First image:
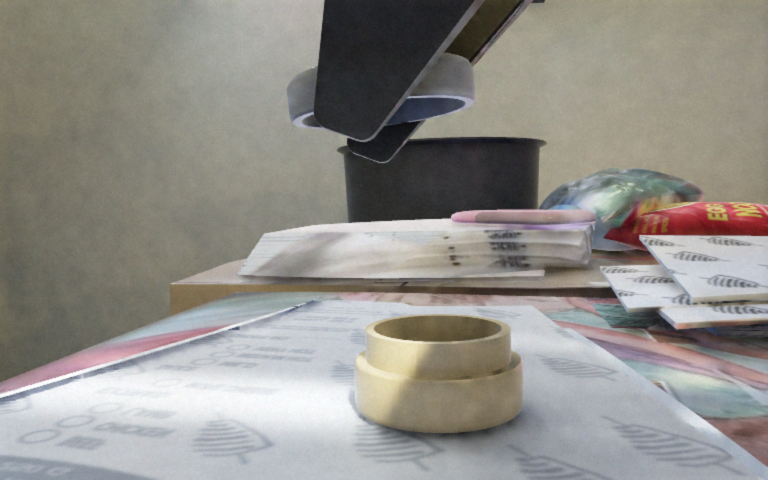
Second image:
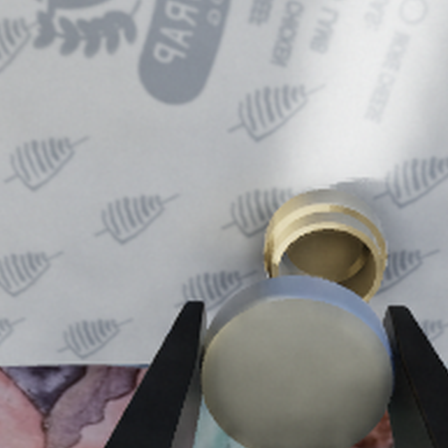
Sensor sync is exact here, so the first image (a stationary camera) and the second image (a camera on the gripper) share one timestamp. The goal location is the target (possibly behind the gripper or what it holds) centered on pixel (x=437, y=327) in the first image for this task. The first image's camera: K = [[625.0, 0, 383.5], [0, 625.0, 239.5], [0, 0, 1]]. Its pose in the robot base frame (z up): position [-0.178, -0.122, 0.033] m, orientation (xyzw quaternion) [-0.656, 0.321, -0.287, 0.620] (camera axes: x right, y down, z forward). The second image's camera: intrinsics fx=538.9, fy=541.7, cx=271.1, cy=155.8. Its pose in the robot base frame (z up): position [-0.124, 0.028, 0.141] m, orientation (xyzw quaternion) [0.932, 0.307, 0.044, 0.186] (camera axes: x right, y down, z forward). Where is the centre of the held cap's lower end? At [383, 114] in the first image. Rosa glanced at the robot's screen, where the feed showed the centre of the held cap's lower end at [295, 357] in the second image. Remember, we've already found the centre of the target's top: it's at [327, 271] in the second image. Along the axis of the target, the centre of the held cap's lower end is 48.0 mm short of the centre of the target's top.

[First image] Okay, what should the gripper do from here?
Swing the held cap's back end 5 degrees right, pivoting on its leading end. Move the held cap 11 mm right and 10 mm away from the camera. Then guide it straight on.
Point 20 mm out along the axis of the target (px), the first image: [435, 241]
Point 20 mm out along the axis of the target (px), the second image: [331, 314]
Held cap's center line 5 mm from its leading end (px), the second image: [296, 373]
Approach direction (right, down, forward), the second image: [0.03, -0.37, 0.93]
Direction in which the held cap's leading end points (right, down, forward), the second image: [0.03, -0.29, 0.96]
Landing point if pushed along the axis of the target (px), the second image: [294, 239]
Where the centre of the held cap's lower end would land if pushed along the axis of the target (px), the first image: [388, 337]
